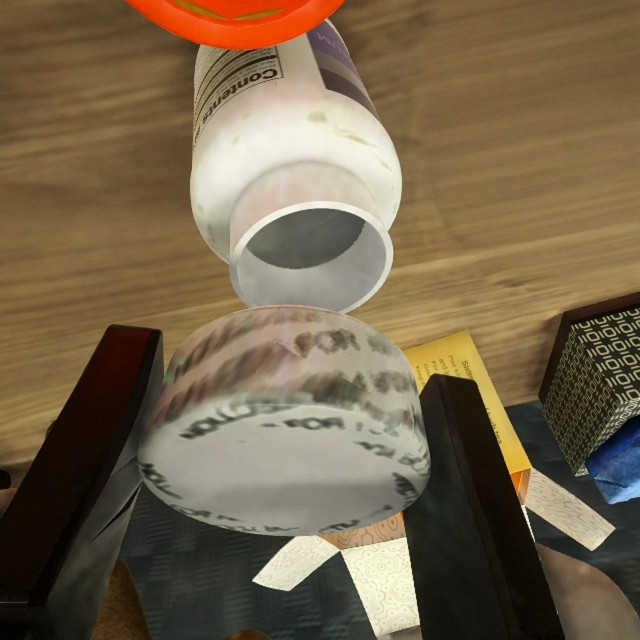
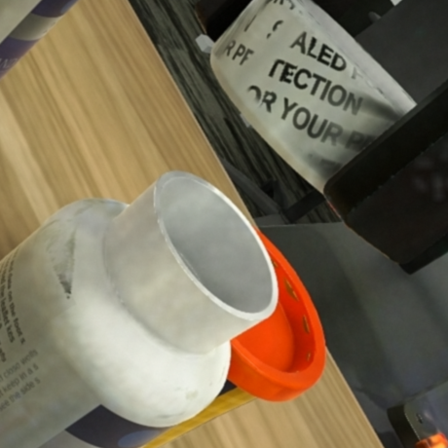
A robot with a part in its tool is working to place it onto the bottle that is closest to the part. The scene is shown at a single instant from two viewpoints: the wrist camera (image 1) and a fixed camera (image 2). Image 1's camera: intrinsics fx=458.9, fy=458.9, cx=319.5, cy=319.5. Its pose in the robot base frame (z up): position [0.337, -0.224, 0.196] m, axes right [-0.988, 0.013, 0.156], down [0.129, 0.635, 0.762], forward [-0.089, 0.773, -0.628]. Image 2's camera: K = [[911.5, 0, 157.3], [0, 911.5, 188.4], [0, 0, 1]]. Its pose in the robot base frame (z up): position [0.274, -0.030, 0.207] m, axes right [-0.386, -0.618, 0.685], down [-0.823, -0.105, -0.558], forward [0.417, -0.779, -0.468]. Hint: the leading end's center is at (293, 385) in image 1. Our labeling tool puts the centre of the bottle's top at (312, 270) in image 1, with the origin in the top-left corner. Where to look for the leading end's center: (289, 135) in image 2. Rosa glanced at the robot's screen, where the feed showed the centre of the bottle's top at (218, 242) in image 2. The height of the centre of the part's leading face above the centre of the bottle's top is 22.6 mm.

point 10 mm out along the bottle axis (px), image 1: (321, 310)
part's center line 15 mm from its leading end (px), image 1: (287, 473)
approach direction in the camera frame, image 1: [-0.16, -0.76, 0.63]
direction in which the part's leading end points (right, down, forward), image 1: [0.02, -0.71, 0.71]
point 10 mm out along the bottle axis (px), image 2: (260, 211)
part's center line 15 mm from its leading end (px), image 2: (356, 70)
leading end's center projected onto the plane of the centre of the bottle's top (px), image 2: (193, 210)
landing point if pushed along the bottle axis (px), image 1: (279, 286)

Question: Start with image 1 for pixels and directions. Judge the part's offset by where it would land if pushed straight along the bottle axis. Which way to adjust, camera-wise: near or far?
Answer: Near.

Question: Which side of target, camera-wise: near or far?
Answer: Far.

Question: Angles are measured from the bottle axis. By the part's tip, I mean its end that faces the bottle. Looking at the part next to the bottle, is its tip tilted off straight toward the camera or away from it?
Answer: Its tip is tilted off away from the camera.

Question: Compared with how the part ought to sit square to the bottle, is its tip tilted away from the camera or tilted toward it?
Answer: Away from the camera

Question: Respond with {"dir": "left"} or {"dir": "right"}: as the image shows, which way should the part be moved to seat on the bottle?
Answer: {"dir": "right"}

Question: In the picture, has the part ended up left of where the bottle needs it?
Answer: Yes
